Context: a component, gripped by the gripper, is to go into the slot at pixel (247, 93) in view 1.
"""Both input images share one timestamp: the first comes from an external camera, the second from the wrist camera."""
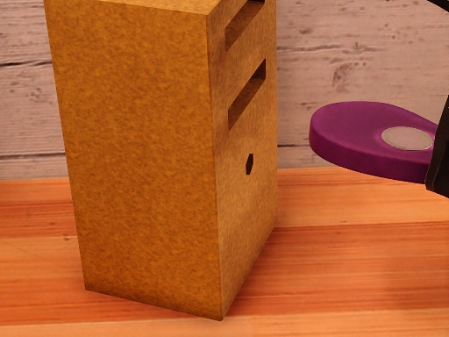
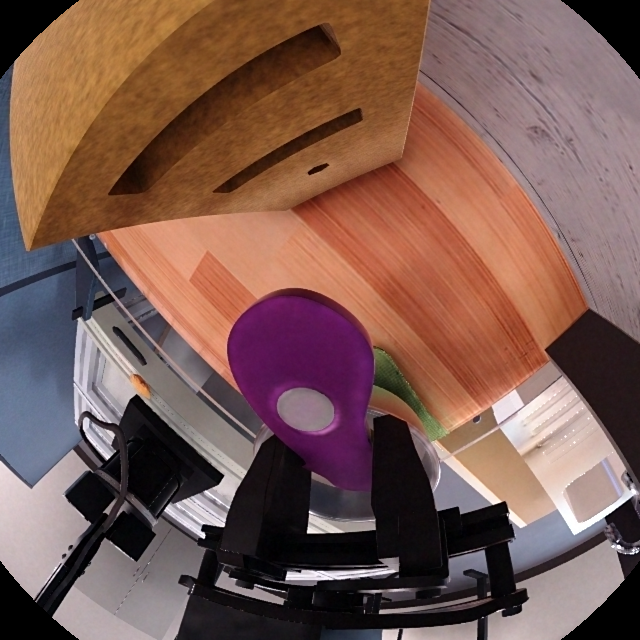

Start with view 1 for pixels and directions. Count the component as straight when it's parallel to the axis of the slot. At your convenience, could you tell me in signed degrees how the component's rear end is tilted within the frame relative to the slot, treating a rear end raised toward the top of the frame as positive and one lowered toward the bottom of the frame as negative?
-3°
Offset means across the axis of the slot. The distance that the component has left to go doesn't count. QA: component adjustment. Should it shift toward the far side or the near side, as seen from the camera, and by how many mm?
Far side, 19.8 mm
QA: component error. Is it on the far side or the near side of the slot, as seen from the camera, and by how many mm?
Near side, 19.8 mm
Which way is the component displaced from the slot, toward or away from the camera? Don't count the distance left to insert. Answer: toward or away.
toward
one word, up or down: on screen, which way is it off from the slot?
down
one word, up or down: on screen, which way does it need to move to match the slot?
up
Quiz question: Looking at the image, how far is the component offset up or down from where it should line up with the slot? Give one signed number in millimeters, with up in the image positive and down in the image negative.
-7.2 mm
